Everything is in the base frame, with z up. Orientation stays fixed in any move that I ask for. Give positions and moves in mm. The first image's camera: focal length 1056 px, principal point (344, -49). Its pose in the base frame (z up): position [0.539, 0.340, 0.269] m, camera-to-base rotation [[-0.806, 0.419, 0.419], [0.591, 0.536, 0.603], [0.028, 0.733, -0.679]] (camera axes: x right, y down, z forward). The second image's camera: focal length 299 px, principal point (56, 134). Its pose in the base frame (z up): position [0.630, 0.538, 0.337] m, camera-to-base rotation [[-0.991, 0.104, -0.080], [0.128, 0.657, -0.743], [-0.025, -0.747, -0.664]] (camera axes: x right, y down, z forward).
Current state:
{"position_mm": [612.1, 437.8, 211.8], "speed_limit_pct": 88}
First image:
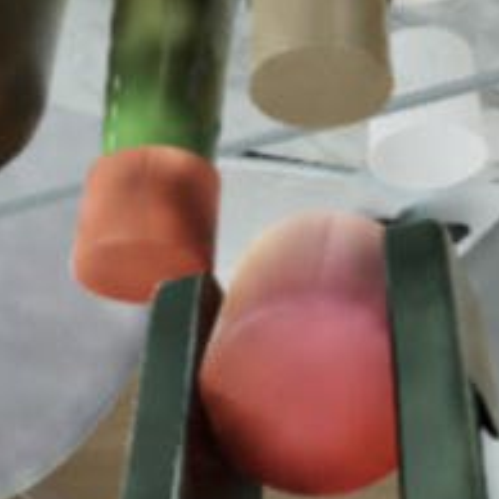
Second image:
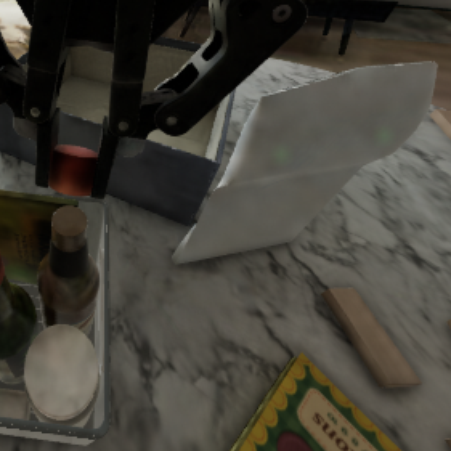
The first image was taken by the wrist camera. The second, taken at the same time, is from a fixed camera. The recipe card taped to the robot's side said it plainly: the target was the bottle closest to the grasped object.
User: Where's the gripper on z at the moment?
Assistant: 211.8
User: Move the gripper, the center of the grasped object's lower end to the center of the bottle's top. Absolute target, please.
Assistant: [612.8, 437.6, 180.0]
